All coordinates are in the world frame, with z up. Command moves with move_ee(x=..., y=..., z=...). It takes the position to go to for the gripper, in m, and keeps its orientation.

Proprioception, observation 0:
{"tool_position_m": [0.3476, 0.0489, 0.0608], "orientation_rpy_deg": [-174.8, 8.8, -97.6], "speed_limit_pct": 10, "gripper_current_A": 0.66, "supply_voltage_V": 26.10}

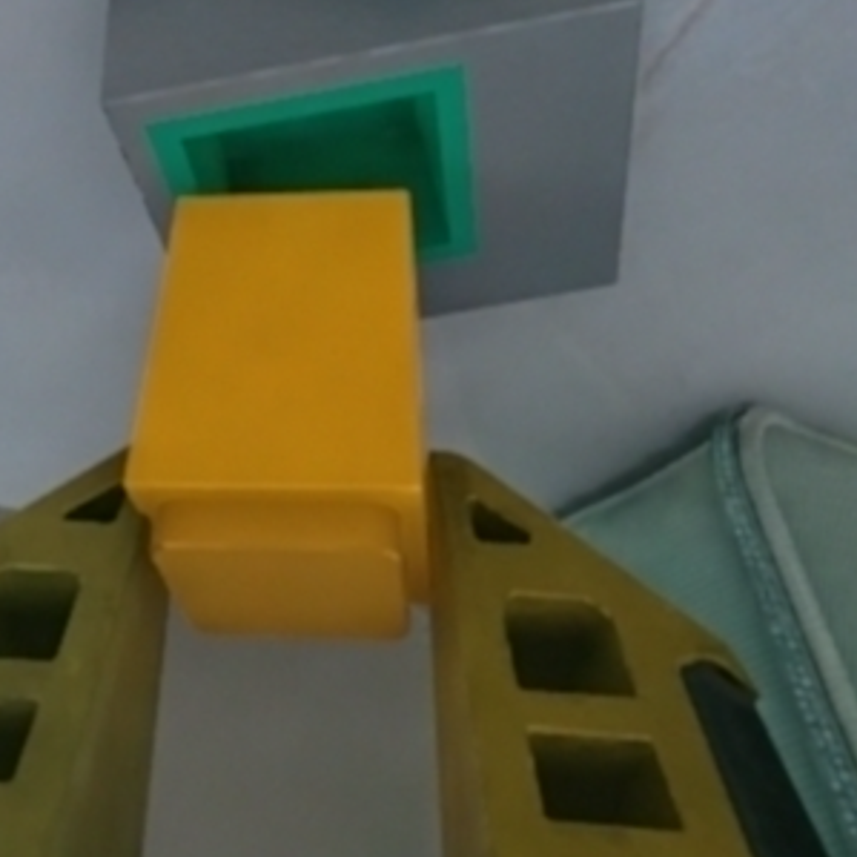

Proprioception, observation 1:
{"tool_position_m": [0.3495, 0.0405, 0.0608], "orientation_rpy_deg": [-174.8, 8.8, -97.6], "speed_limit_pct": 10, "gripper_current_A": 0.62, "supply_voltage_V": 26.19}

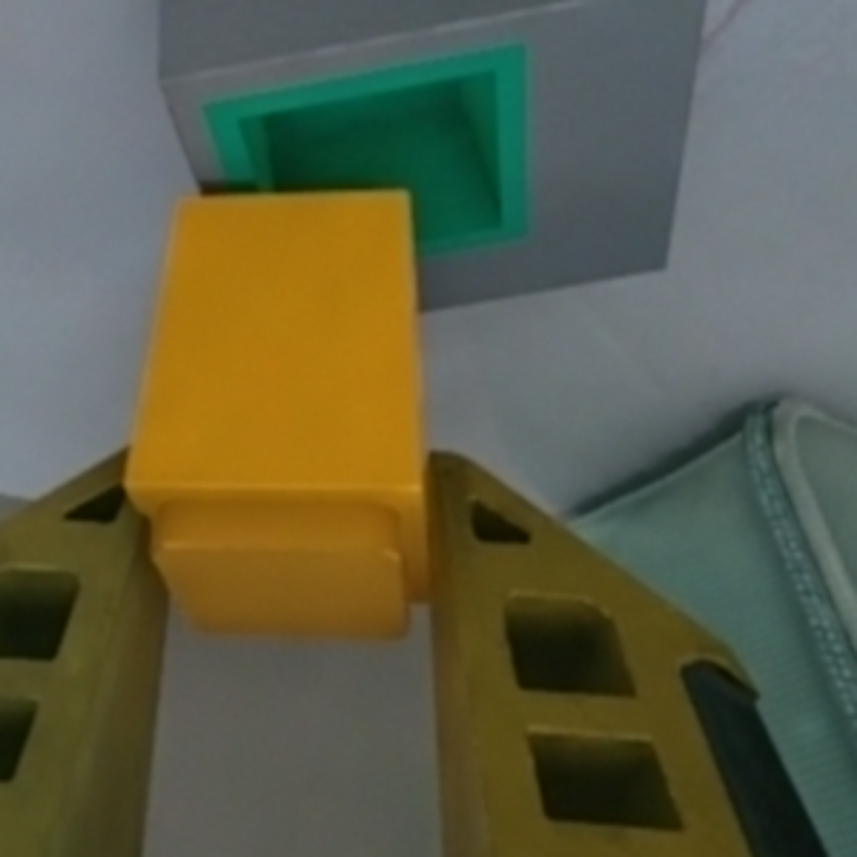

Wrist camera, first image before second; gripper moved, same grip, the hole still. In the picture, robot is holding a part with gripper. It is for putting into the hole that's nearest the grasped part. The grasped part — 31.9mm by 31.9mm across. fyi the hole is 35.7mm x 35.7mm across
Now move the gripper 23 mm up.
move_ee(x=0.3495, y=0.0405, z=0.0838)
